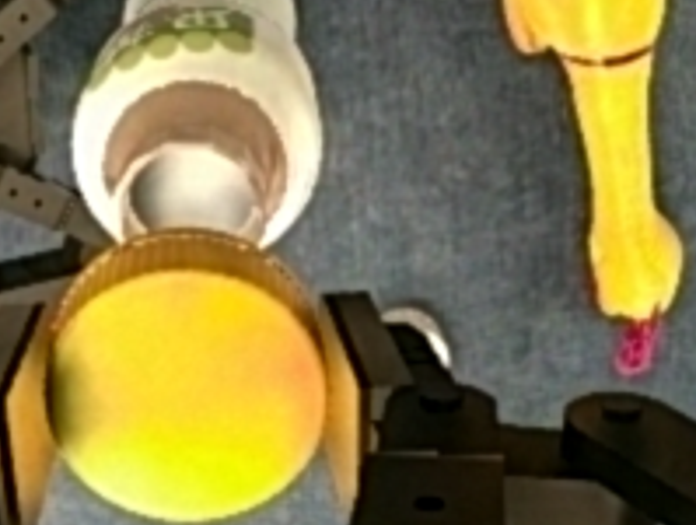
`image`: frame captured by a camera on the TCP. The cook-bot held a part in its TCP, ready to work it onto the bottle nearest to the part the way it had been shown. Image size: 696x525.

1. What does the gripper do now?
Swing the part's tail end 3.1 degrees further from the camera, pivoting on its leading end. Shift the part 8.7 mm further from the camera. Then guide it straight on.
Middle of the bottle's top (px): (190, 215)
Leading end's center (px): (187, 351)
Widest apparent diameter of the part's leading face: 265 px
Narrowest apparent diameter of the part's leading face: 238 px
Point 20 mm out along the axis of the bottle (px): (188, 253)
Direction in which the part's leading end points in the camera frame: [-0.06, -0.27, 0.96]
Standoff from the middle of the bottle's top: 75.8 mm
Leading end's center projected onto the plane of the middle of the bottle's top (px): (193, 177)
